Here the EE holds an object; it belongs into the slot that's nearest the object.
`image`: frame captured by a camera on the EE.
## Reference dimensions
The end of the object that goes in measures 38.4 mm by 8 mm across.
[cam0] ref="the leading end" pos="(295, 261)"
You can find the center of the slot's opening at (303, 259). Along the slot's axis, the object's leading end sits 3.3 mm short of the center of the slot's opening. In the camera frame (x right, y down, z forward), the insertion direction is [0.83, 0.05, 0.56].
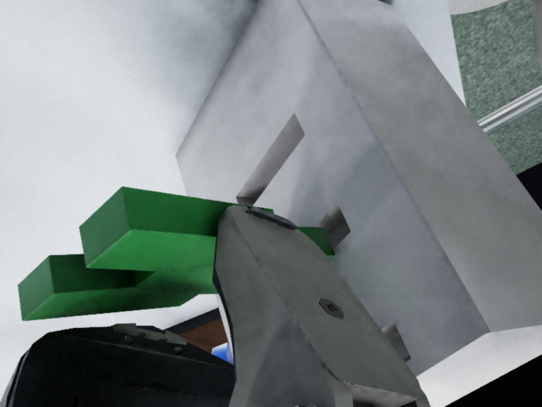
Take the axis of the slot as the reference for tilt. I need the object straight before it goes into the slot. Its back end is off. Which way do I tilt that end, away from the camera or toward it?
Away from the camera.

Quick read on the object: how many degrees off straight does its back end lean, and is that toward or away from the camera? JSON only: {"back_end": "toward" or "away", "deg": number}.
{"back_end": "toward", "deg": 13}

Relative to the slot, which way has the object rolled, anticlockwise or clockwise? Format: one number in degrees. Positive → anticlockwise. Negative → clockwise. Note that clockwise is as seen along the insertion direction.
-9
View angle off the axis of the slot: 52°

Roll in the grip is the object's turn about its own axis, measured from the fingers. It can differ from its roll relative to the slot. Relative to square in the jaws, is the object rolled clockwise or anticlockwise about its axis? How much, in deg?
Clockwise, 9°

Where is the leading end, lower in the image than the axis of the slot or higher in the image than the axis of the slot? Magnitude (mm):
Lower, 0.5 mm
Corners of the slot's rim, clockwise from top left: (337, 202), (351, 231), (274, 309), (265, 282)
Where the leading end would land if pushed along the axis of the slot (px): (304, 261)
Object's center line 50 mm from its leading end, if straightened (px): (109, 263)

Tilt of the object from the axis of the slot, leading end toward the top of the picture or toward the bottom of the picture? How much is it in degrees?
Down, 1°
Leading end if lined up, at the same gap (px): (294, 259)
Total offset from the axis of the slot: 0.6 mm
